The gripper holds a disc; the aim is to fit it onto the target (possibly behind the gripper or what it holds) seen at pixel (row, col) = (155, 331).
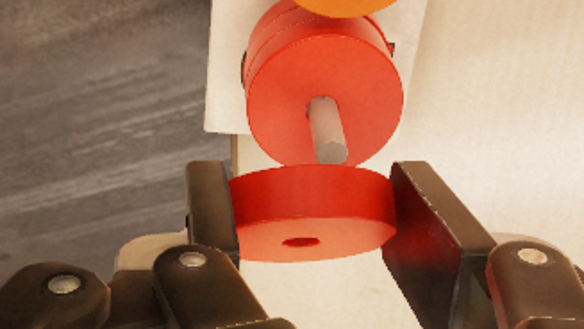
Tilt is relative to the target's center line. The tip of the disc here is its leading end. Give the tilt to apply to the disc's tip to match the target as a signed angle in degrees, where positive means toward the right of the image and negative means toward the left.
-5°

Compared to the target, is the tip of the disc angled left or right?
Right.

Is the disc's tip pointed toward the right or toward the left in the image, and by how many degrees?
Toward the right, 5°

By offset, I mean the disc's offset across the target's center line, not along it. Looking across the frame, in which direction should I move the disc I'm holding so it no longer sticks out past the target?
To the right.

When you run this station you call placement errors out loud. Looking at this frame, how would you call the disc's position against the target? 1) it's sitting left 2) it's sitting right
1

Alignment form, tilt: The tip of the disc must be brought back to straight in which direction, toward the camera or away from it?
The tip must be brought back 39° away from the camera.

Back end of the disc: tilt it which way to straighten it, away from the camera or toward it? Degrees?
Toward the camera, 39°

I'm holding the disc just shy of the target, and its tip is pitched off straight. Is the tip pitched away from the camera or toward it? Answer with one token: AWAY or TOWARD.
TOWARD
